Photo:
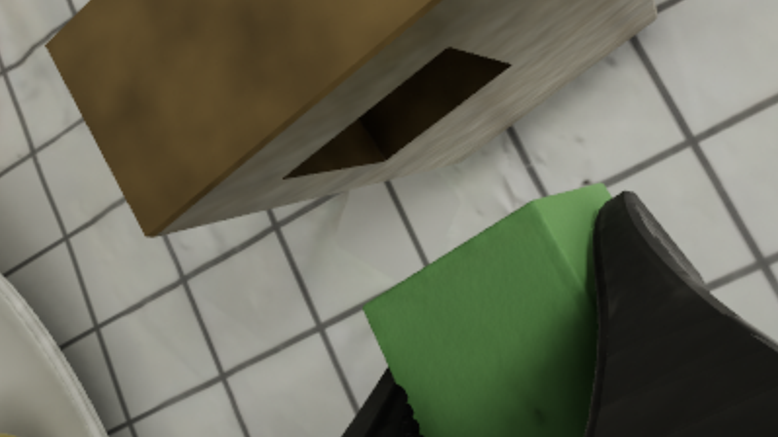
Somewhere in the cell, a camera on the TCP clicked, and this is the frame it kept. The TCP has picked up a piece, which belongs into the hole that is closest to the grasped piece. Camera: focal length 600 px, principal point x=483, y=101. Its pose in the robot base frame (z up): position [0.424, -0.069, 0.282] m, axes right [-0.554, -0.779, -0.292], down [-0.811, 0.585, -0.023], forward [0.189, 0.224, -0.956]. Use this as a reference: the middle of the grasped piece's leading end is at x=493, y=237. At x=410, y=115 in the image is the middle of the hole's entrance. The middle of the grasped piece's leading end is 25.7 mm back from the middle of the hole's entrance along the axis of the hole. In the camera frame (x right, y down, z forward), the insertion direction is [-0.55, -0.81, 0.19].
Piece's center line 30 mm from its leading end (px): x=585, y=412
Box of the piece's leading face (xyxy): [359, 180, 603, 306]
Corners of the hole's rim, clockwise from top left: x=280, y=179, x=448, y=46, x=512, y=64, x=385, y=161
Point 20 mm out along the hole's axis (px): x=472, y=210
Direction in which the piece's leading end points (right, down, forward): [-0.47, -0.83, 0.28]
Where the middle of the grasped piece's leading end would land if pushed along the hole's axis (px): x=412, y=113
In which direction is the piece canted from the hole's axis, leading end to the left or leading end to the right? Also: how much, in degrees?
Right, 5 deg
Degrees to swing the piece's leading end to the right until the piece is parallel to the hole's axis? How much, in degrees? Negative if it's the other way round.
-5
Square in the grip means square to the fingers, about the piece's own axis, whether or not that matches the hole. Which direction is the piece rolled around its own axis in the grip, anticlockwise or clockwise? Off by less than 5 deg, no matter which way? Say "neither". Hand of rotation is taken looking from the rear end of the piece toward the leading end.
neither
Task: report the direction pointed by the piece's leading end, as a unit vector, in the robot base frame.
[0.99, -0.06, -0.11]
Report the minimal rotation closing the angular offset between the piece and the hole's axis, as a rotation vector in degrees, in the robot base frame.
[0, -7, 3]
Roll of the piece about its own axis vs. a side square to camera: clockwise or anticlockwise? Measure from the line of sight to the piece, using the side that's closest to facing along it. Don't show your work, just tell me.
Anticlockwise
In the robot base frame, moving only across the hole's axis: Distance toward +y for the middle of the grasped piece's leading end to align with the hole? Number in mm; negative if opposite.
0.5
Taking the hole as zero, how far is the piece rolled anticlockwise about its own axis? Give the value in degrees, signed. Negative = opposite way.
6
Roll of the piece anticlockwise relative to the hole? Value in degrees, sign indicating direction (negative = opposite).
6
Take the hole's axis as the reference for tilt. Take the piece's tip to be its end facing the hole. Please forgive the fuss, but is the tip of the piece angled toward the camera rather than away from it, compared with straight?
No
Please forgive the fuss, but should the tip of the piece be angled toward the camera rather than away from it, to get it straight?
Yes
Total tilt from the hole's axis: 7 deg
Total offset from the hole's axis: 0.6 mm
